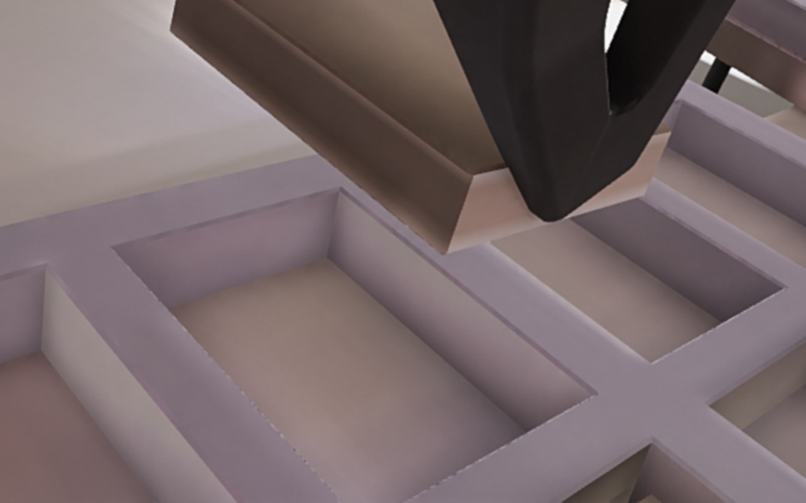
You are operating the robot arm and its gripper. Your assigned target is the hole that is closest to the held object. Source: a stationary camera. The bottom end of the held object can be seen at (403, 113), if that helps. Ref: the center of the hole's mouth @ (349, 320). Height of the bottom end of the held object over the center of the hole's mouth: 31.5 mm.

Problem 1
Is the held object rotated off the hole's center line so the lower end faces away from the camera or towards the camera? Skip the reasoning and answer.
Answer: Towards
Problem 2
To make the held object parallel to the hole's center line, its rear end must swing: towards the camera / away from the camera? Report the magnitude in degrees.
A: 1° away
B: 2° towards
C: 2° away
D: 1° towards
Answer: B
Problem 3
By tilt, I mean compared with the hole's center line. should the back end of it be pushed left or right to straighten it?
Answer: left
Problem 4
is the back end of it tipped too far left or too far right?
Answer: right
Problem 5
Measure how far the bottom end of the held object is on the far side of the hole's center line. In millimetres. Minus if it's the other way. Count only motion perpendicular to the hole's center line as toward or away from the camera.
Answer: 2
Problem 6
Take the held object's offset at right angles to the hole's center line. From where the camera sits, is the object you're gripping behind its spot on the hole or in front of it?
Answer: Behind
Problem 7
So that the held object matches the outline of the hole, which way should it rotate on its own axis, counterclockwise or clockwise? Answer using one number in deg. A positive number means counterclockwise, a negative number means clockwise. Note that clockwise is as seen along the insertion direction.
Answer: -1
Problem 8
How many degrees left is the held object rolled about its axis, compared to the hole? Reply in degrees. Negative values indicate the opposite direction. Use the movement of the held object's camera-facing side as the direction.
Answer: -1
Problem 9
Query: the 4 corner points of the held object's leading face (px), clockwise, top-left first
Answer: (166, 31), (379, 20), (645, 197), (441, 258)
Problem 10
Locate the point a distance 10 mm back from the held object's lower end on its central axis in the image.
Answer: (425, 42)
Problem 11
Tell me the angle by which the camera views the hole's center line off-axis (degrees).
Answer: 53
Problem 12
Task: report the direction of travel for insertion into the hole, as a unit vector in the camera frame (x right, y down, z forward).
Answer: [-0.21, 0.89, 0.41]
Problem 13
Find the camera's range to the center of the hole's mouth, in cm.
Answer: 14.6 cm
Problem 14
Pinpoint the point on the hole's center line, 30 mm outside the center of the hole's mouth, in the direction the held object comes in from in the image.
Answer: (390, 129)
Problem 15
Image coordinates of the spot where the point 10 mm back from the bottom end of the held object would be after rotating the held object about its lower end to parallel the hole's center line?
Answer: (419, 41)
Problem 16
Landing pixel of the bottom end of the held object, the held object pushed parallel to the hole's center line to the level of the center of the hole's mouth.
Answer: (359, 312)
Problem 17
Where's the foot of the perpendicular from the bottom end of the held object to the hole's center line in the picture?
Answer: (392, 118)
